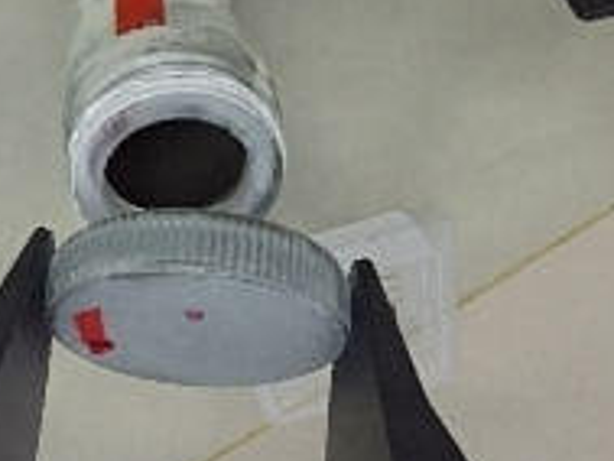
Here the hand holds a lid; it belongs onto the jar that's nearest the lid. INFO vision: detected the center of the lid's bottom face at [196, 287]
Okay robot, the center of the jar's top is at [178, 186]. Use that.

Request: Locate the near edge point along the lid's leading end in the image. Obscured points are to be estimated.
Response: [175, 204]

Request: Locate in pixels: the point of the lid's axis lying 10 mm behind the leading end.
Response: [192, 338]

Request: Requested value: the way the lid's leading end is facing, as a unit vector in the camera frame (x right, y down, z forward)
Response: [0.10, -0.90, 0.43]

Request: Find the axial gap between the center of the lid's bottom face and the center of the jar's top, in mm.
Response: 29.1 mm

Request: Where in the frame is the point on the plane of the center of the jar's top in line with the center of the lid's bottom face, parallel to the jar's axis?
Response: [182, 186]

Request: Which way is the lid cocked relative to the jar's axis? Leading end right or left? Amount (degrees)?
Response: Right, 12°

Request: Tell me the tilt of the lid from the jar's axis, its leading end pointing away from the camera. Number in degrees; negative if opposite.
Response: -16

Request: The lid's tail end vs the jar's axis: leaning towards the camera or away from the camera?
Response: Away
